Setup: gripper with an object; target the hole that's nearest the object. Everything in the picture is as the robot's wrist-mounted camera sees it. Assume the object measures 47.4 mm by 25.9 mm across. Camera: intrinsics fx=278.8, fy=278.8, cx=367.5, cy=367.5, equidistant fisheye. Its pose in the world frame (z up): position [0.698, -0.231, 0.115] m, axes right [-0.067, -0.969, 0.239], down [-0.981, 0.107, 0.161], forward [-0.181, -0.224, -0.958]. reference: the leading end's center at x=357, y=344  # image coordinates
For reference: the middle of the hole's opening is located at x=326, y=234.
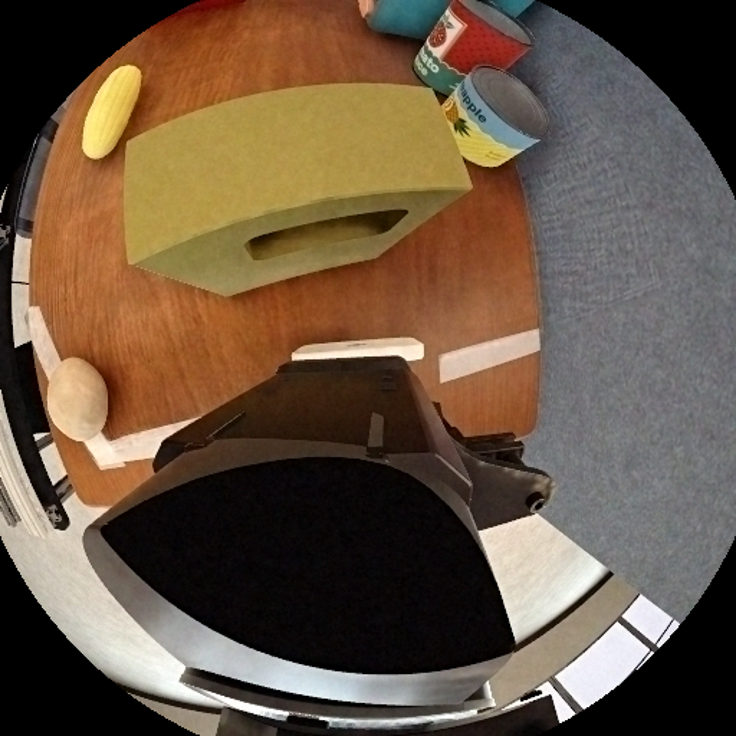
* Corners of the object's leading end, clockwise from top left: x=288, y=355, x=302, y=345, x=411, y=336, x=426, y=344
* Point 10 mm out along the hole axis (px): x=333, y=264
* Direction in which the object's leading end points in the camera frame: [-0.07, -0.97, -0.22]
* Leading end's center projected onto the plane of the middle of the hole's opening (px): x=332, y=247
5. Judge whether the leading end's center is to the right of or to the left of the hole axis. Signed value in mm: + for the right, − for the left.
1.0
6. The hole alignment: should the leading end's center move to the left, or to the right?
Left
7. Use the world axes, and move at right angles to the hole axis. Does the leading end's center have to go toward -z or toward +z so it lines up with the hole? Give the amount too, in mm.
+z, 19.8 mm
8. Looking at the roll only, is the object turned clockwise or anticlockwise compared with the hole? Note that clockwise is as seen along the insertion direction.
Anticlockwise
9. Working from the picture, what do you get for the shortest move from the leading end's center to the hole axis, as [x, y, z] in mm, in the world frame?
[-0.8, 4.4, 19.8]
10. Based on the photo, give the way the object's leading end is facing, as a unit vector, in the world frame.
[1.00, 0.01, 0.03]
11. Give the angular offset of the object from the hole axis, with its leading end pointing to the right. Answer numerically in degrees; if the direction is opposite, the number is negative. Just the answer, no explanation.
10
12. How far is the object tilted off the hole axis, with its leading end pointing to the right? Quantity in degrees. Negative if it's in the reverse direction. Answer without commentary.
10
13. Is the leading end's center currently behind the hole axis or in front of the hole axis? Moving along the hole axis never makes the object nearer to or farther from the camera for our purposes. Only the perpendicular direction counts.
Behind
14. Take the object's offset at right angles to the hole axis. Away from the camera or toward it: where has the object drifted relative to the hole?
Away from it
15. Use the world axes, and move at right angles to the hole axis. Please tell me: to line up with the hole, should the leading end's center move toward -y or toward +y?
+y
